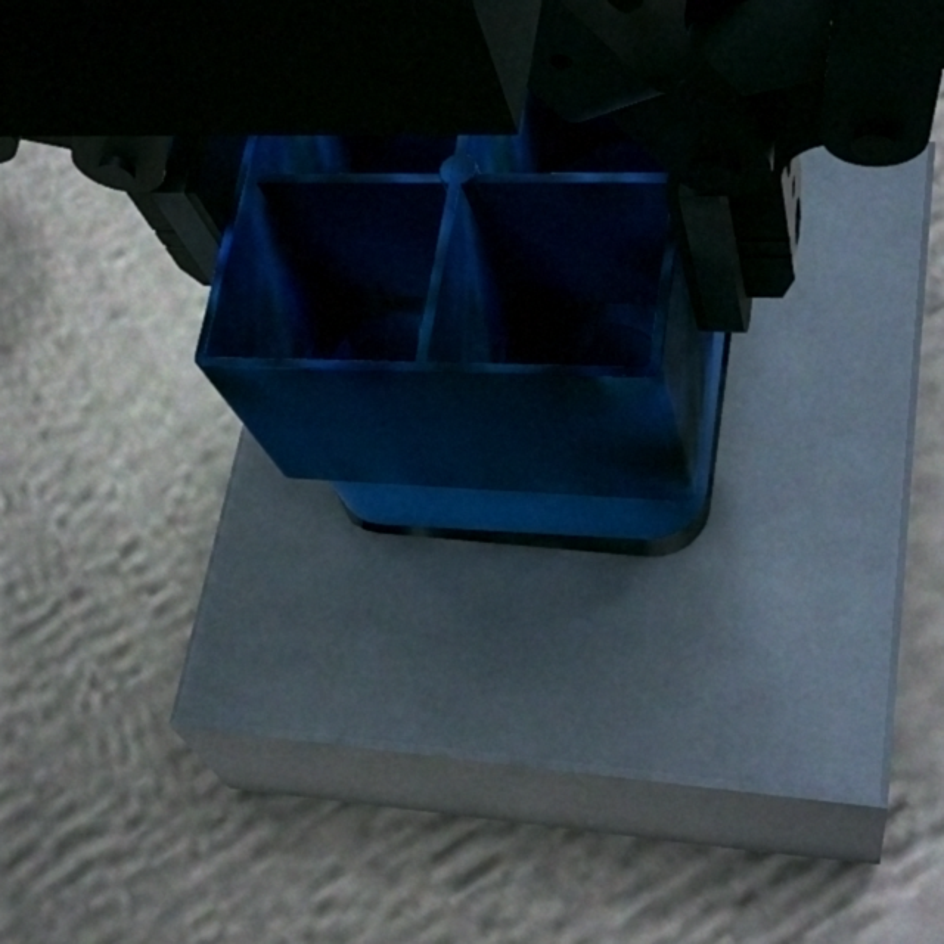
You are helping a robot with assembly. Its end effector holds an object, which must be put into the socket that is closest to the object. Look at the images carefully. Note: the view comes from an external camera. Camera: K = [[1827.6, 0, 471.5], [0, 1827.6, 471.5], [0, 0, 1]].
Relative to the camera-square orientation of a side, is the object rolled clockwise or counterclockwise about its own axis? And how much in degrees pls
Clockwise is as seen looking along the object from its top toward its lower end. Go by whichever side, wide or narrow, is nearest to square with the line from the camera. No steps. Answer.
clockwise, 28 degrees
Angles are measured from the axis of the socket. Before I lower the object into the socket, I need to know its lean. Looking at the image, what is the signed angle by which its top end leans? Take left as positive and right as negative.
4°
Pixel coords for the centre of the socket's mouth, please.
[540, 373]
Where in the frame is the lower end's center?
[537, 359]
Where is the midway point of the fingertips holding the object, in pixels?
[494, 266]
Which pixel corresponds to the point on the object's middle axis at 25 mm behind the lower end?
[505, 281]
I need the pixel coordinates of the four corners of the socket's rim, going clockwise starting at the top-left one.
[396, 207], [745, 224], [703, 562], [326, 528]
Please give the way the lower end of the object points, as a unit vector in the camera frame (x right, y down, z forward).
[0.23, 0.41, 0.88]
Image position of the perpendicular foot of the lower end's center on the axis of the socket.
[537, 361]
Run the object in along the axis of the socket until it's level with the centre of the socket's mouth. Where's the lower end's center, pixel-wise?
[541, 371]
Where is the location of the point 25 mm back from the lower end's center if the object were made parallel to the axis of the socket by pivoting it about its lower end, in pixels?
[516, 276]
